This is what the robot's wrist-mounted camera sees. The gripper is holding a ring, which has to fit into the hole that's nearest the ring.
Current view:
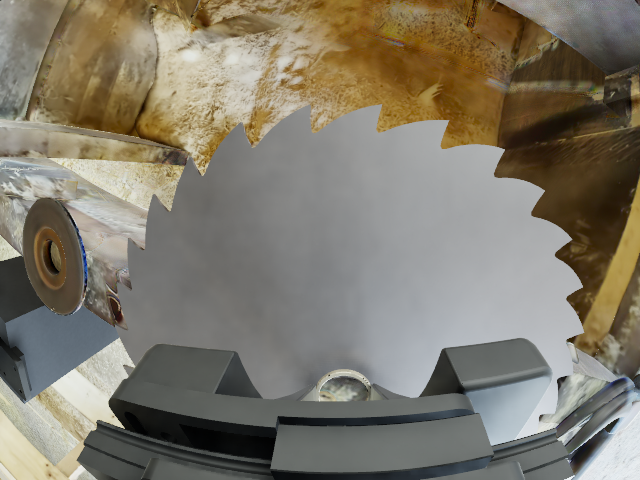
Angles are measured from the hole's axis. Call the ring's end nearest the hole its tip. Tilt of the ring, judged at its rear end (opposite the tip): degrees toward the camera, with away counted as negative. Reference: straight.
5°
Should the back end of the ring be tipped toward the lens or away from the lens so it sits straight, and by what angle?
Away from the lens, 5°
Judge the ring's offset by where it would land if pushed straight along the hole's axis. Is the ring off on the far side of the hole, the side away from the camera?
No
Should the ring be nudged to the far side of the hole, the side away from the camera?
Yes
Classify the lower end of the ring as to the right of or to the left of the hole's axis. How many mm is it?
Left, 0.5 mm
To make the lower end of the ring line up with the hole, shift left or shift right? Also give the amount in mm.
Right, 0.5 mm
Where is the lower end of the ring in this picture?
(343, 393)
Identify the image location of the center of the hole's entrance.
(344, 398)
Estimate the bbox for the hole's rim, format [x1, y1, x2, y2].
[316, 377, 371, 417]
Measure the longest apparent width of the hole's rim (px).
54 px
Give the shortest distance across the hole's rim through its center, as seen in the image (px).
40 px
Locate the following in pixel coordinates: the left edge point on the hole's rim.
(316, 396)
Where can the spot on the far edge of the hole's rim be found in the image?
(342, 417)
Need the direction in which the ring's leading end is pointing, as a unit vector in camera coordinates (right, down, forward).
[0.07, -0.07, 0.99]
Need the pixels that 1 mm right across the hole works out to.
1.8
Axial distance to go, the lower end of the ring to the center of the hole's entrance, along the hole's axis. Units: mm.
4.9 mm
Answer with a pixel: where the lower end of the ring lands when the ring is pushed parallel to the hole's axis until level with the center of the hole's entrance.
(343, 387)
